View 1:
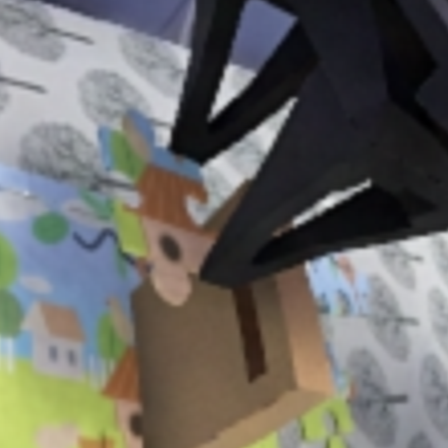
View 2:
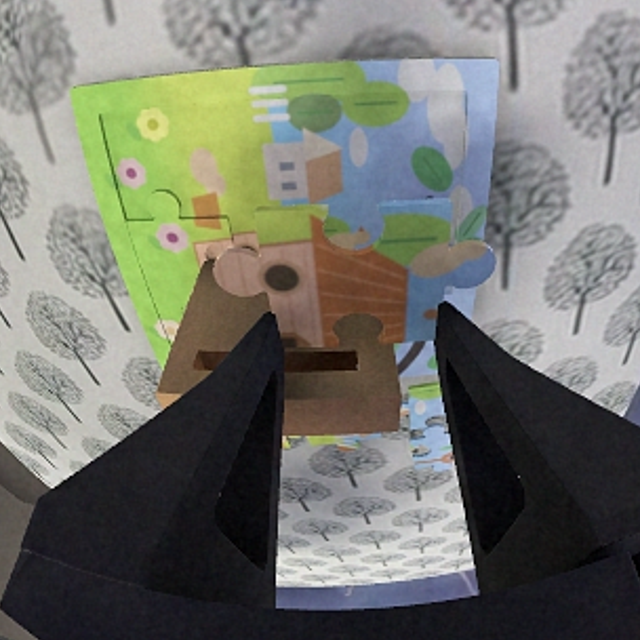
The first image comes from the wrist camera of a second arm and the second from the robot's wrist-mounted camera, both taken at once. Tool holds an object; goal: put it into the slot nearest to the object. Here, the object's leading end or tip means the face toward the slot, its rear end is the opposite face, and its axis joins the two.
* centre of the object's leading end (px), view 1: (212, 218)
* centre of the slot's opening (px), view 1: (244, 301)
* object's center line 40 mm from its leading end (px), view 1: (116, 183)
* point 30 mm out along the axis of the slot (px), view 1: (176, 281)
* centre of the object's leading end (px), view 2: (358, 343)
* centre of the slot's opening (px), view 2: (274, 362)
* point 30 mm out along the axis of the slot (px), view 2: (257, 281)
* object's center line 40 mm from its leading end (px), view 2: (356, 213)
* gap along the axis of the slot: 10.4 mm
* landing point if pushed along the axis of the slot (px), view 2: (359, 368)
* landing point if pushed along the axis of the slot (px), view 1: (234, 226)

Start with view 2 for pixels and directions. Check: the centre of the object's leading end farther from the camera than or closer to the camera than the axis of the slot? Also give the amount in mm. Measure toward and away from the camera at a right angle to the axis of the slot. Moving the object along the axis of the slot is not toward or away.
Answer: closer, 5.7 mm

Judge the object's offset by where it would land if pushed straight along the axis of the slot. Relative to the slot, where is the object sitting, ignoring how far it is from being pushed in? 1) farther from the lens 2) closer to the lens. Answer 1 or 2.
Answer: 2

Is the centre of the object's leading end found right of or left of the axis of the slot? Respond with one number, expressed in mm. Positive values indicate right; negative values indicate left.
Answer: 23.5

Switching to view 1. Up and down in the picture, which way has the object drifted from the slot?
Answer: Up

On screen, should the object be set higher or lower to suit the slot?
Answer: lower
